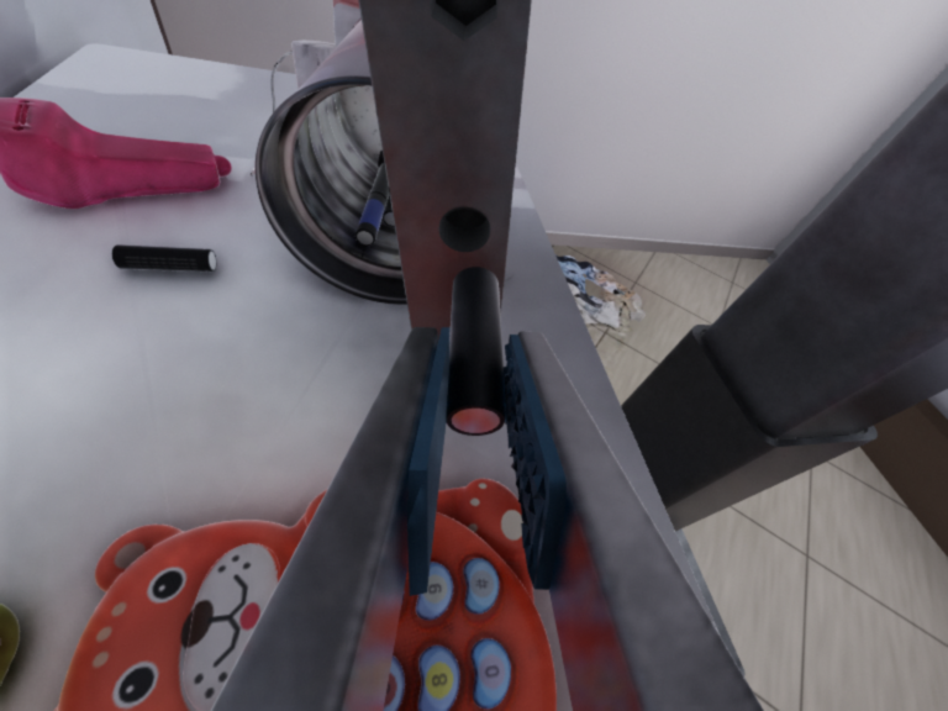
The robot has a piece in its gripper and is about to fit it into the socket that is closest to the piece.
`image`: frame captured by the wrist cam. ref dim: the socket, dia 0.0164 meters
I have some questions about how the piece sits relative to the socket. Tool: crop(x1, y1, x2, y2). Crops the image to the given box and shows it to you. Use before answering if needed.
crop(290, 170, 570, 450)
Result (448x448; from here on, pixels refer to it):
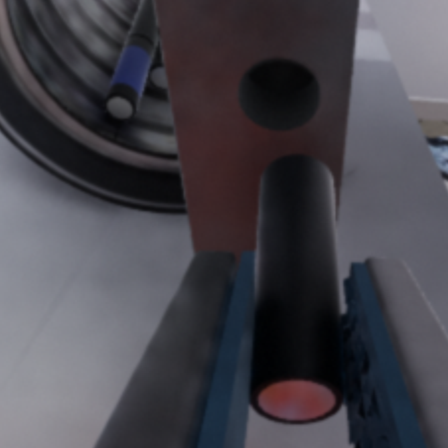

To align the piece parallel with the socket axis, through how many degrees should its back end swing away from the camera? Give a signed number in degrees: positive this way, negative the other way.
1.6

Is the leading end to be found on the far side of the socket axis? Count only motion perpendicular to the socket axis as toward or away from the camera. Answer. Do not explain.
Yes
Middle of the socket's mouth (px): [279, 96]
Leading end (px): [296, 177]
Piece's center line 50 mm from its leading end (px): [296, 399]
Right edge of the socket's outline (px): [320, 98]
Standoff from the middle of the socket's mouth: 14 mm
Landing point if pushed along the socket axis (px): [297, 134]
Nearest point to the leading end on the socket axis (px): [276, 139]
